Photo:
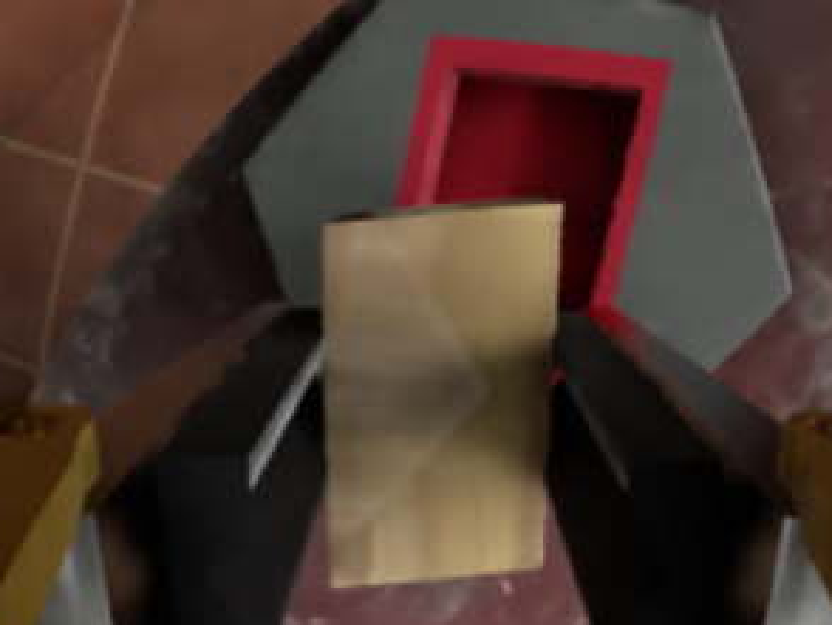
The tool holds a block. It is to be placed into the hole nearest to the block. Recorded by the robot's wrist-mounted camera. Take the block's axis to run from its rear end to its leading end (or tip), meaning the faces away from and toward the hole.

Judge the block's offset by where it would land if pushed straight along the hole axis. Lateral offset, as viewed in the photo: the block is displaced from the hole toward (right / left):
Left

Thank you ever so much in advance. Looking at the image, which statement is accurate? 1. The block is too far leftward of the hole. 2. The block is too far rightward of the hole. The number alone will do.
1

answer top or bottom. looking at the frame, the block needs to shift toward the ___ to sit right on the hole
top

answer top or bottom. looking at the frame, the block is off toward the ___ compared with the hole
bottom

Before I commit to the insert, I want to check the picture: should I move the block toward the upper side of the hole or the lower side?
Move it toward the upper side in the picture.

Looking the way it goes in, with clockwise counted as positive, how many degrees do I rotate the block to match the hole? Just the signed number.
+10

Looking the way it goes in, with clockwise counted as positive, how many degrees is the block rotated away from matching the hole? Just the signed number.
-10

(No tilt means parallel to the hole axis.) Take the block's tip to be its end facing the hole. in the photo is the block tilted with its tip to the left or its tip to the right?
left

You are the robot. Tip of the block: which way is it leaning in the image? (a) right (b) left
b
